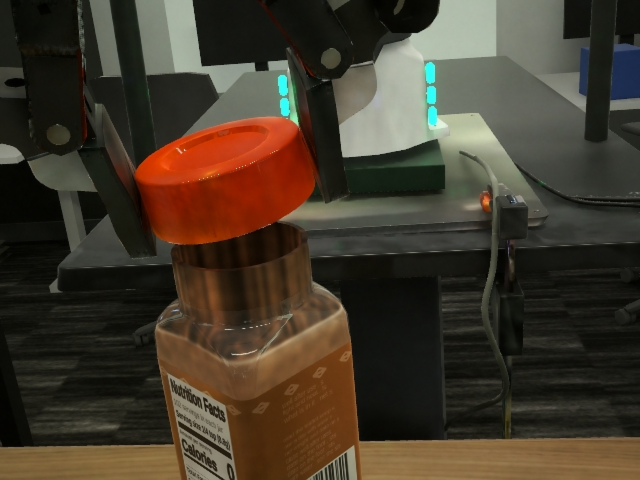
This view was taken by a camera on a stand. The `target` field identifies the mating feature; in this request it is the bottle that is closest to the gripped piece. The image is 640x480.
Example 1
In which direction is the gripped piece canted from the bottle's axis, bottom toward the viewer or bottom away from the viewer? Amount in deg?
Away, 3°
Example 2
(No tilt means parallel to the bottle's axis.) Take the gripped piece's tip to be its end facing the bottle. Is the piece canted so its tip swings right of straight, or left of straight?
Right
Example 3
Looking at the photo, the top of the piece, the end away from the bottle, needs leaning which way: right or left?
right
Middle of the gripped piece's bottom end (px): (234, 203)
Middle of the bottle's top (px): (239, 242)
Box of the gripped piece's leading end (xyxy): [154, 168, 315, 245]
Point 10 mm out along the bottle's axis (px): (235, 207)
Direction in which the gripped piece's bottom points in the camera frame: [0.25, 0.87, 0.43]
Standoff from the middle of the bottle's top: 11.2 mm
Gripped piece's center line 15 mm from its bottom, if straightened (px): (227, 148)
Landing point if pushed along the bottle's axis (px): (239, 242)
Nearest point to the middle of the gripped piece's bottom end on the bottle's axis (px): (234, 203)
